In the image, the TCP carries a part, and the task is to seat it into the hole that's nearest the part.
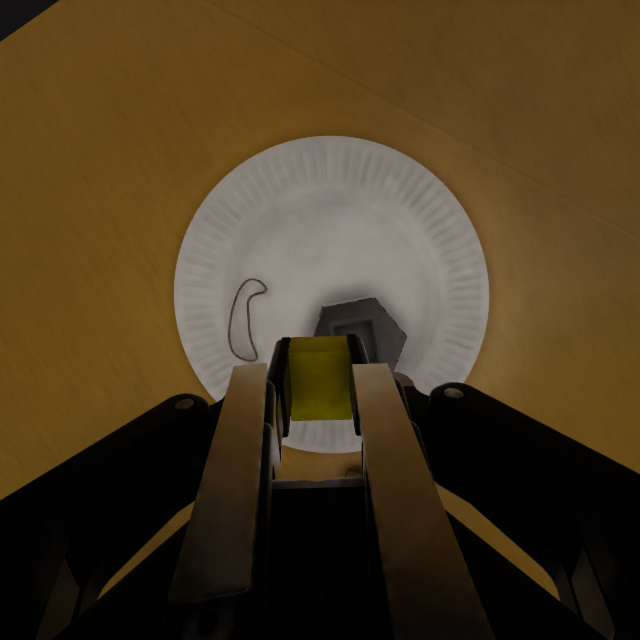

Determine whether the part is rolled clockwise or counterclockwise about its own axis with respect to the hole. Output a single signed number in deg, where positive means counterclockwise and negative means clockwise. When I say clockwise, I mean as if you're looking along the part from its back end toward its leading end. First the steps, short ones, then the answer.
Across its leading end, its midline runs from (292,368) to (348,367)
Matched to the hole, that would run from (292,372) to (348,363)
So it's rolled about 9° clockwise
Answer: -9
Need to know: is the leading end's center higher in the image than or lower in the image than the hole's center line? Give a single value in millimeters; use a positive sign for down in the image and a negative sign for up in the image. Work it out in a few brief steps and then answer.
Leading end at (320,368), hole at (356,346)
Gap along the axis ≈ 78.7 mm
Pushed straight in, it lands at (319,337)
Its miss has a component of 8.5 px up in the image
Scale that way ≈ 1.36 px/mm
Offset = 8.5 / 1.36 = 6.2 mm
Answer: -6.2
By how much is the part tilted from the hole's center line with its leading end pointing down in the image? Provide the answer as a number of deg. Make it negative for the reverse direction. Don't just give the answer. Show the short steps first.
Leading end at (320,368)
10 mm back along its center line: (320,379)
If it were straight, that would be at (320,374)
The difference has a component of 4.7 px down in the image
At about 2.25 px/mm, that's 4.7 / 2.25 = 2.1 mm
Its back end leans asin(2.1 / 10) = 12° that way, so its leading end points up in the image
Answer: -12
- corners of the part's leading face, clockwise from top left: (290,336), (348,335), (348,397), (293,398)
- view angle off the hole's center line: 14°
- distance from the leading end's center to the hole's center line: 27.8 mm
